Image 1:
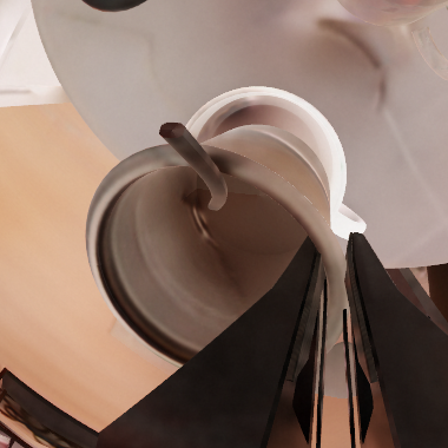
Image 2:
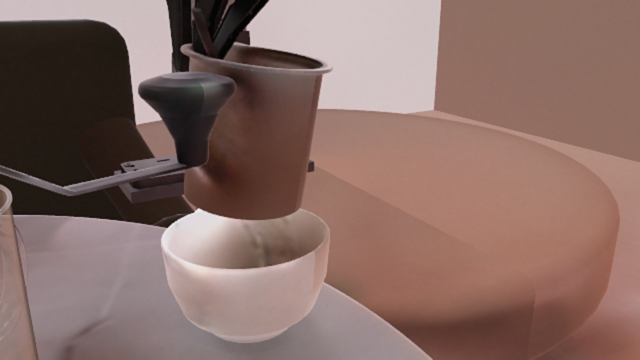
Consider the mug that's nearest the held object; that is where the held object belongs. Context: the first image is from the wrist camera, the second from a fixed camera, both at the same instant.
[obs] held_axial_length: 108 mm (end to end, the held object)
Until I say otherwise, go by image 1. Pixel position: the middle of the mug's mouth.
(257, 177)

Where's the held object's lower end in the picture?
(260, 194)

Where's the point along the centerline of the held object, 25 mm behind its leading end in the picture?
(248, 212)

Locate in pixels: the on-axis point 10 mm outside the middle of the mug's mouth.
(256, 182)

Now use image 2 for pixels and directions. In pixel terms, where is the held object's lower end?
(243, 196)

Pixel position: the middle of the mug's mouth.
(246, 231)

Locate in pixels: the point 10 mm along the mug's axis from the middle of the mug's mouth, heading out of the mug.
(246, 216)

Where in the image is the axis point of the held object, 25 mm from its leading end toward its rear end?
(248, 157)

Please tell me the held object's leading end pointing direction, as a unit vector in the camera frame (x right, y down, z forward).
[-0.14, 0.93, 0.33]

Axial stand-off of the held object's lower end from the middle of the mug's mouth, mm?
21.8 mm

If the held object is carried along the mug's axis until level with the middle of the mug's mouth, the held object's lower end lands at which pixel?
(245, 229)

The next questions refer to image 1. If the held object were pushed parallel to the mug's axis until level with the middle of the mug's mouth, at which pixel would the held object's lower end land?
(263, 182)

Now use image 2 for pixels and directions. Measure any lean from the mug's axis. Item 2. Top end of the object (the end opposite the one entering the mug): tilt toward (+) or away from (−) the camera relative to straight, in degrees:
2°

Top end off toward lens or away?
toward

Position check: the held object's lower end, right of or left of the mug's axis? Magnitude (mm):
0.8 mm left

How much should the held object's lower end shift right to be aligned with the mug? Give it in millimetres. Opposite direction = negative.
+0.8

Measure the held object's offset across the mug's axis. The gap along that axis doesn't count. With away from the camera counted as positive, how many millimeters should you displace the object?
-4.2 mm

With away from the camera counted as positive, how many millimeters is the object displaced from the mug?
4.2 mm

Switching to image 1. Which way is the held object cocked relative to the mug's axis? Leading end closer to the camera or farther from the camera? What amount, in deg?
5 deg closer
